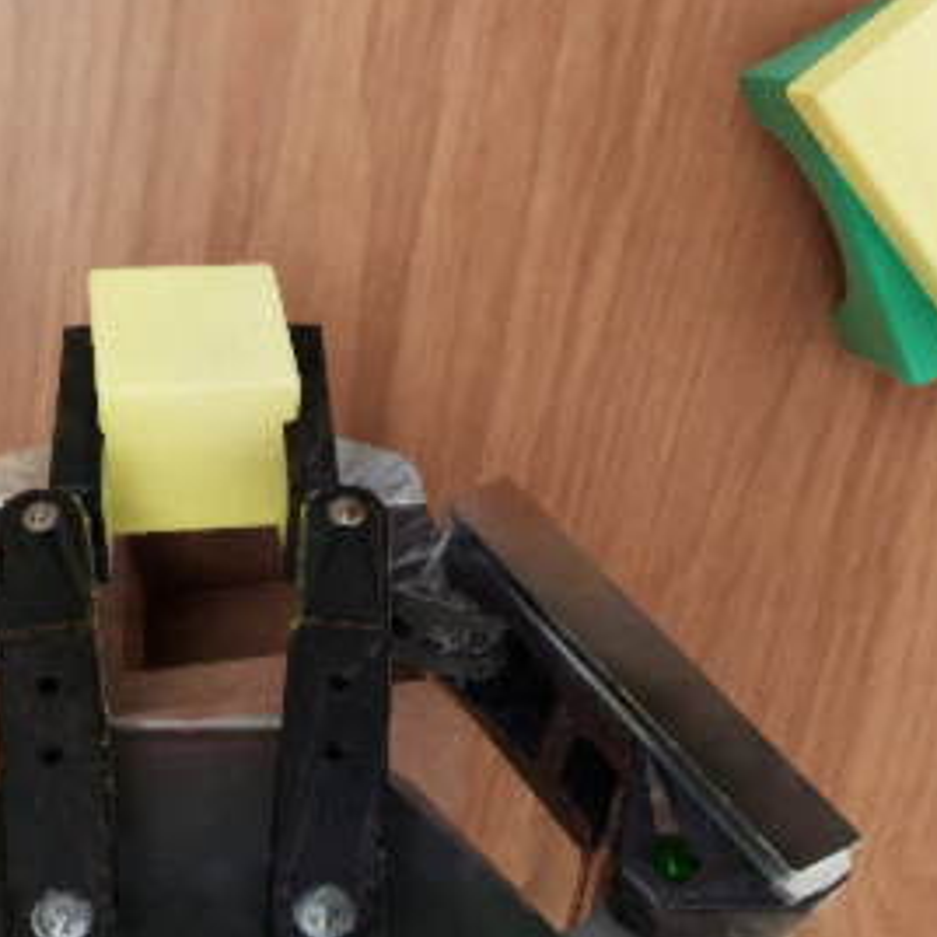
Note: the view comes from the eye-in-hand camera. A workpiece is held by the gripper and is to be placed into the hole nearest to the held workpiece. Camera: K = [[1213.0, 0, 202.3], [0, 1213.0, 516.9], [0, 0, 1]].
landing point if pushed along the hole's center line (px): (211, 560)
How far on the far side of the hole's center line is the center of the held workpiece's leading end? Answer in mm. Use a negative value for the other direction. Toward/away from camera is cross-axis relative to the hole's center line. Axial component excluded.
7.0
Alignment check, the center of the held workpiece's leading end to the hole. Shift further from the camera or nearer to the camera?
nearer
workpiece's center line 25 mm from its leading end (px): (193, 344)
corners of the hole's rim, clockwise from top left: (126, 535), (297, 512), (312, 651), (119, 674)
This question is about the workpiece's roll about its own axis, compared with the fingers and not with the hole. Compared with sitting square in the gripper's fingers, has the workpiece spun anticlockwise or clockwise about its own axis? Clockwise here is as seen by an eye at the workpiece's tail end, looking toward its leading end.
anticlockwise
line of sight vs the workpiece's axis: 46°
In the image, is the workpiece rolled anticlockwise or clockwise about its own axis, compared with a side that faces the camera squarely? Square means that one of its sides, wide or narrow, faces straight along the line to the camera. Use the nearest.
anticlockwise
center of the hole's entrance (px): (212, 589)
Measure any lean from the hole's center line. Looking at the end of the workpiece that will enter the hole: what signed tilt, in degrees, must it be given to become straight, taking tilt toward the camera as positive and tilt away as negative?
4°
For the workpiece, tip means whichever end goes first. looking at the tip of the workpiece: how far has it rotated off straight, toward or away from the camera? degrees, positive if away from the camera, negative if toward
+4°
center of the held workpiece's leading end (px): (189, 466)
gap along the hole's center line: 22.4 mm
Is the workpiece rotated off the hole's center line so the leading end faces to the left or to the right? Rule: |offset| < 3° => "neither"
left
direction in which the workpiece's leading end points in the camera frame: [-0.03, 0.69, 0.72]
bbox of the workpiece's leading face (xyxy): [98, 403, 289, 537]
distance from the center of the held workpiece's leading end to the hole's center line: 7.1 mm
